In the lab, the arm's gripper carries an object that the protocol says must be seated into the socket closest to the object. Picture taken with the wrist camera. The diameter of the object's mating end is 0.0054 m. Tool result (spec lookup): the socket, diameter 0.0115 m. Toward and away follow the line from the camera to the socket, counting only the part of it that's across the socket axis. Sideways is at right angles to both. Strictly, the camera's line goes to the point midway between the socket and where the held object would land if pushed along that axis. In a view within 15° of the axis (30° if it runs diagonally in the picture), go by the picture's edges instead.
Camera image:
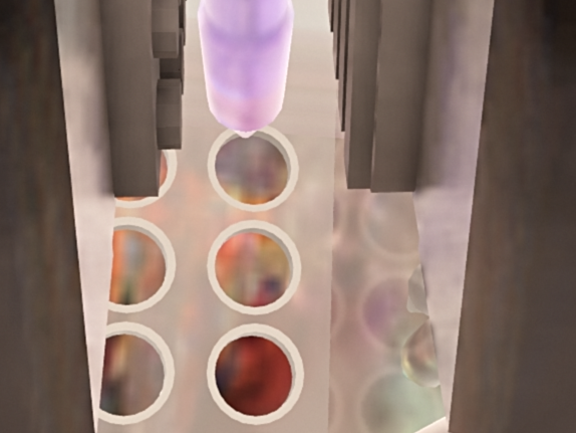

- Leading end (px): (245, 133)
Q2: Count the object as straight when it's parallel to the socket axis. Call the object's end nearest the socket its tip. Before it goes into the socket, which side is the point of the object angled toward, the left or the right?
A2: It's angled toward the right.
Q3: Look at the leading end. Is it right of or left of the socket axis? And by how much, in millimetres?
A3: 3.2 mm left
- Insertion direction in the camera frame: [-0.18, 0.42, 0.89]
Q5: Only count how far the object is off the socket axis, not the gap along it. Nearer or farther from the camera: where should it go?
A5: nearer
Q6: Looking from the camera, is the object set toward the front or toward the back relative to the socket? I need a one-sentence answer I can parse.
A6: It is set toward the back.
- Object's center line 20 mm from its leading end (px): (245, 85)
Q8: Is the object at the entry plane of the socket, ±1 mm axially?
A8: No
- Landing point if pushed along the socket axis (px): (239, 146)
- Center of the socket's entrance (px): (253, 166)
